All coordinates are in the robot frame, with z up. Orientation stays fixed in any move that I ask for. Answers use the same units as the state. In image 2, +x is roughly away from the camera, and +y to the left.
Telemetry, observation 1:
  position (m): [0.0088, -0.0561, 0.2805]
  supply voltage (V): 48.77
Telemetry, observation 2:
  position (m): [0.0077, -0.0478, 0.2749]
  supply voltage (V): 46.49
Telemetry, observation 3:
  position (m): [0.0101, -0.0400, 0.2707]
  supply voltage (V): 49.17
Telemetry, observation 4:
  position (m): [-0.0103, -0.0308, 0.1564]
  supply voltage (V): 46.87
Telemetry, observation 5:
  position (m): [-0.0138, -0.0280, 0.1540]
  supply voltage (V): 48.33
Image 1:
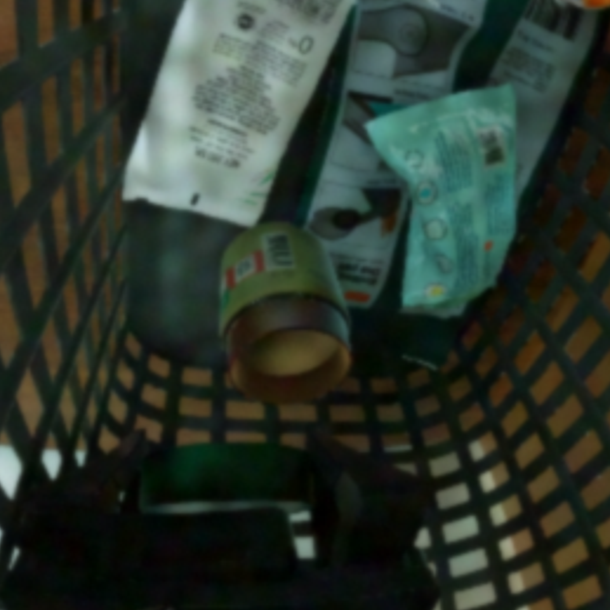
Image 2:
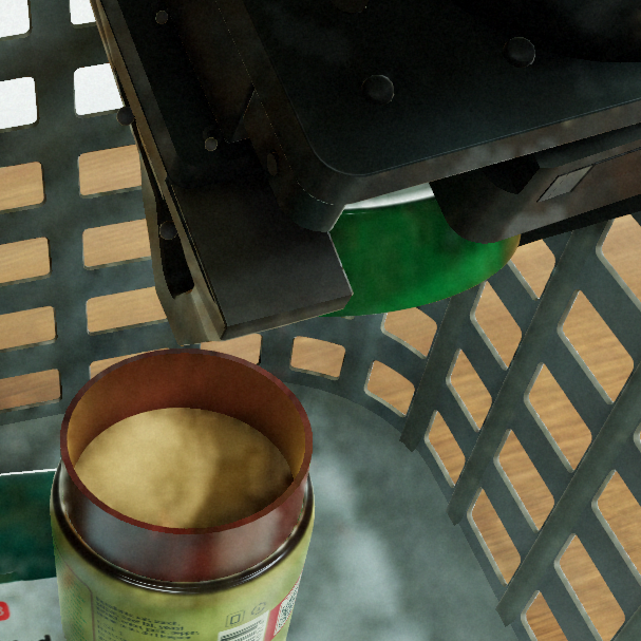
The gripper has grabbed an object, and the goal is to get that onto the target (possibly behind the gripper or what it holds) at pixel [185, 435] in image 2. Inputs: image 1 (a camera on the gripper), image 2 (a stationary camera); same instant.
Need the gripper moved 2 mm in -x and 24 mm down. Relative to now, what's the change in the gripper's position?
[-0.0020, 0.0000, -0.0240]

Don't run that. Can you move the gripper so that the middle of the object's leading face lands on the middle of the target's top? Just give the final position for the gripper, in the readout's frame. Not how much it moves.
[-0.0217, 0.0023, 0.1046]
